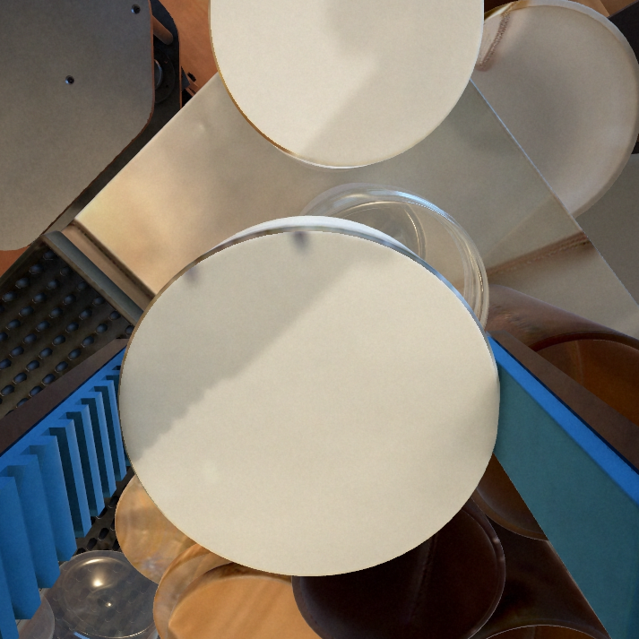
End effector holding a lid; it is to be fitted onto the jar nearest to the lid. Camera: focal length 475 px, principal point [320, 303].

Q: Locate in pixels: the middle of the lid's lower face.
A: [311, 370]

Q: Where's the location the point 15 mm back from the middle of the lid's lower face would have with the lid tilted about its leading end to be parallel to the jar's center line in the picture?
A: [310, 405]

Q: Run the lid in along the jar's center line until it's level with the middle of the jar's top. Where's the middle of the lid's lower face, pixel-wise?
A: [313, 323]

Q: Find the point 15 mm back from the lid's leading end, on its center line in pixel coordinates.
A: [309, 404]

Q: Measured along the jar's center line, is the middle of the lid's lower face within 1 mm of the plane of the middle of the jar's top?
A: no

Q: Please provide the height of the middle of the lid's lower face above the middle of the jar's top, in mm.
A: 31.4

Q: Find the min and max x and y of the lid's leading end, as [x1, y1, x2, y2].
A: [158, 216, 464, 501]

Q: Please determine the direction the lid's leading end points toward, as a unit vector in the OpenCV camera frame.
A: [0.00, -0.25, 0.97]

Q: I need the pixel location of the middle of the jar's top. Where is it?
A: [383, 307]
